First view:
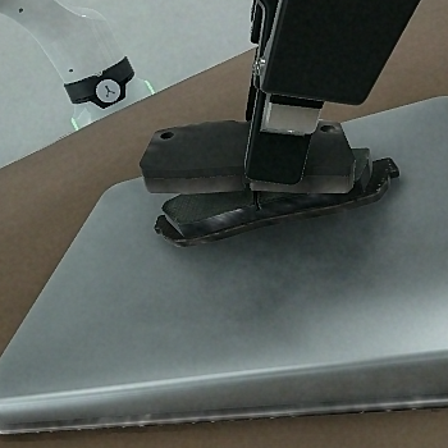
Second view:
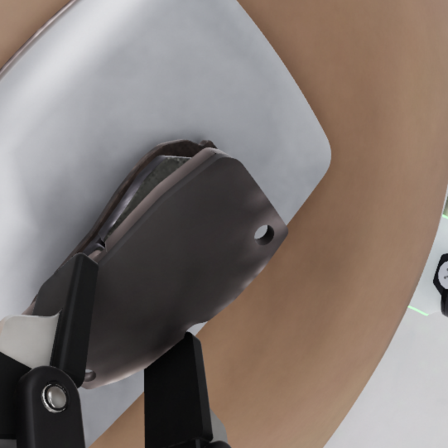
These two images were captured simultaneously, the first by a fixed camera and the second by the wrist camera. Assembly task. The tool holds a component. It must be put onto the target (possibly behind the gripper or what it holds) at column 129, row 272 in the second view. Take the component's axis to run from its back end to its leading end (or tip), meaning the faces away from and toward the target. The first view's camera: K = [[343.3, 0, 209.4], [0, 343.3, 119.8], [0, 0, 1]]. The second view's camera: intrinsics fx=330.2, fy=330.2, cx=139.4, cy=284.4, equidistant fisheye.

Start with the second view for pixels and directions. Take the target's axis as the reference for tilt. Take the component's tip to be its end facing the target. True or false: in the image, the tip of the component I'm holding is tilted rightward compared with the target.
True
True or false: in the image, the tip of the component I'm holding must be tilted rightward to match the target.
False
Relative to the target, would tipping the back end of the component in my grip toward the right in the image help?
Yes
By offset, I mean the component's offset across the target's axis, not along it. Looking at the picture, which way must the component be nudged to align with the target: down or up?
Down
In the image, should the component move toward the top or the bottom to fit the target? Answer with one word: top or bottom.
bottom
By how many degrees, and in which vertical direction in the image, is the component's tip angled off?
8° up
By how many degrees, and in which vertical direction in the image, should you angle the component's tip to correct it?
8° down
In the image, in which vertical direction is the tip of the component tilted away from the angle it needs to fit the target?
Up
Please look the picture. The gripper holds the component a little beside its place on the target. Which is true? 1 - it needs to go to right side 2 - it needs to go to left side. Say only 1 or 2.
1
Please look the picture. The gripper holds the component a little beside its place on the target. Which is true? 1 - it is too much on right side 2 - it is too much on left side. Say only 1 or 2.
2
